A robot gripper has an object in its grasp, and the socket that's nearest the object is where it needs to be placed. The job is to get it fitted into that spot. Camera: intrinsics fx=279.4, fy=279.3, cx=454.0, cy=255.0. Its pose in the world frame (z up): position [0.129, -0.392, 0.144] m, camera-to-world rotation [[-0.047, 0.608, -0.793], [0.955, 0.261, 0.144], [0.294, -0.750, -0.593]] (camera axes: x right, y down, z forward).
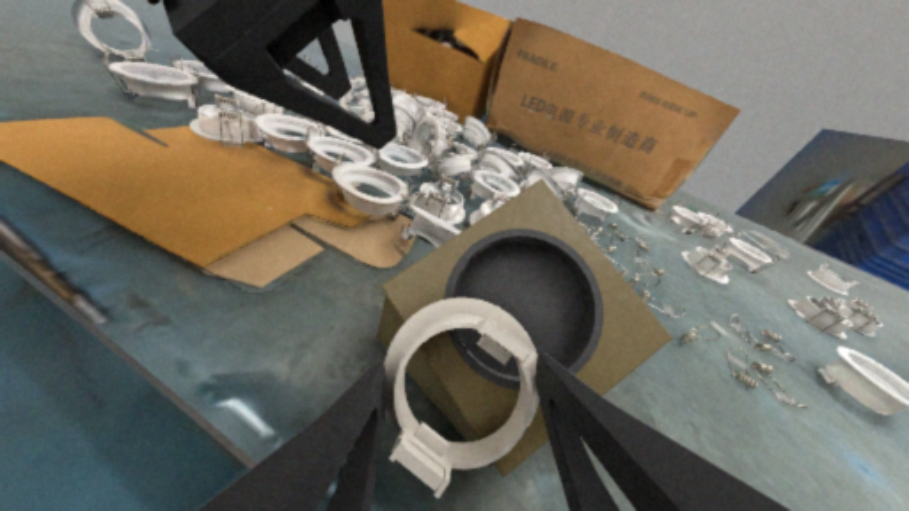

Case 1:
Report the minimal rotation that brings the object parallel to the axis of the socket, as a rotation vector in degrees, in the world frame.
[0, -4, -1]
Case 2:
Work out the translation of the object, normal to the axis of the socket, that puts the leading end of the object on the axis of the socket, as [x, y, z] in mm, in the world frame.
[-22.7, 19.9, 25.2]
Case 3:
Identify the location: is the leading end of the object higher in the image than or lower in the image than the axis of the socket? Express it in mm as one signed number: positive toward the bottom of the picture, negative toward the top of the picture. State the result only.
28.1
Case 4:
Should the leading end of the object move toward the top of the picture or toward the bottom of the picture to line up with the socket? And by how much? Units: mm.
28.1 mm up
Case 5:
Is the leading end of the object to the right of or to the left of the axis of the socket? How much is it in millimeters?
27.4 mm left
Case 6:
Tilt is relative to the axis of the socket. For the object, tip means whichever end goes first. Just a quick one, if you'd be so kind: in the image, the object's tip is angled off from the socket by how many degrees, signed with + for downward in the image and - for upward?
-4°
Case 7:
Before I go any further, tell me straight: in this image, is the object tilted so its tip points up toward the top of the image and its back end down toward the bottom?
Yes
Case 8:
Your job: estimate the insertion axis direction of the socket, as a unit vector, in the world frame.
[-0.65, 0.19, -0.74]
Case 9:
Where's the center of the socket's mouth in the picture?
(523, 305)
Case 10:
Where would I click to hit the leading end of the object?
(461, 377)
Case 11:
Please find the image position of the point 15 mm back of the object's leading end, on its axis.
(463, 390)
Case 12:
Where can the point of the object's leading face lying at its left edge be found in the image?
(382, 377)
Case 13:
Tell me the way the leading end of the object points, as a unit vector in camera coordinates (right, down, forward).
[0.00, 0.13, 0.99]
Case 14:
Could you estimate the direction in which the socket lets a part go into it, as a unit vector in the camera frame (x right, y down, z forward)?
[-0.01, 0.20, 0.98]
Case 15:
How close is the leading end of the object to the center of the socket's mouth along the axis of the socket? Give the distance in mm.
Hard to tell when looking along the axis: probably 0 to 14 mm. A look from the side would help.
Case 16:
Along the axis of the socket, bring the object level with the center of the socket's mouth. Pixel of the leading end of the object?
(461, 373)
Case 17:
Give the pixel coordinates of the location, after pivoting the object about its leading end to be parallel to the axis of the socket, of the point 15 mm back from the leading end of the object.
(463, 386)
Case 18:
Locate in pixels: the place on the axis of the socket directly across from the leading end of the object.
(527, 304)
